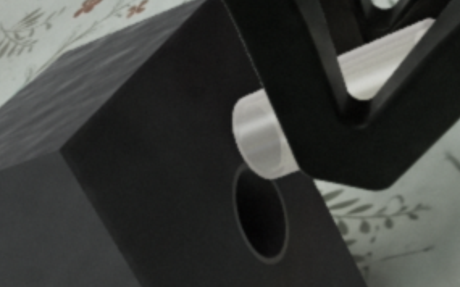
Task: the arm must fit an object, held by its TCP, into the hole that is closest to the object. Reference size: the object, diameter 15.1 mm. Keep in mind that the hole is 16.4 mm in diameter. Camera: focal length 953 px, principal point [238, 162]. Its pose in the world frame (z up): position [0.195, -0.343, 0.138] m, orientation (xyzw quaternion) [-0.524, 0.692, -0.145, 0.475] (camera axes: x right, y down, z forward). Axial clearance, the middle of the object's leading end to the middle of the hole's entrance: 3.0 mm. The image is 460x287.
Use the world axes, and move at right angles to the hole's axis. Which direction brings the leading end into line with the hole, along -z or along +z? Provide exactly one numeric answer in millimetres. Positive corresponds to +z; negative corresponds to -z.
-9.3
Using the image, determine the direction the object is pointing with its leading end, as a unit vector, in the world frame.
[0.27, 0.96, -0.10]
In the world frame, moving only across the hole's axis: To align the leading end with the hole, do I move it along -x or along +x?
-x
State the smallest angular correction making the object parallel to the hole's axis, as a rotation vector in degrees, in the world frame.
[6, -1, 2]
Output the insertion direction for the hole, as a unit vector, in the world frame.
[0.24, 0.97, 0.00]
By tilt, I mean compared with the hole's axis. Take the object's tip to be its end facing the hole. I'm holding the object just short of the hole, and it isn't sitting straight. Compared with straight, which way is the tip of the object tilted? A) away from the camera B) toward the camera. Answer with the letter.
A
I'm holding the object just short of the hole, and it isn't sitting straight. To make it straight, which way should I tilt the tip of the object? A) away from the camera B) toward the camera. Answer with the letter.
B
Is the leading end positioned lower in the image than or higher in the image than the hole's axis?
Higher
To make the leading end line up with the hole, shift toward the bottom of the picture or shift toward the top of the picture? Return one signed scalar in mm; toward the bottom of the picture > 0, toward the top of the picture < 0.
12.5
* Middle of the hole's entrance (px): [261, 212]
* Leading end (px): [259, 137]
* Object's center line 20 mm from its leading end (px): [356, 98]
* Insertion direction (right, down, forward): [-0.84, 0.25, 0.48]
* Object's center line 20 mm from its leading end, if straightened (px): [363, 105]
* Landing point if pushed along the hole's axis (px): [244, 142]
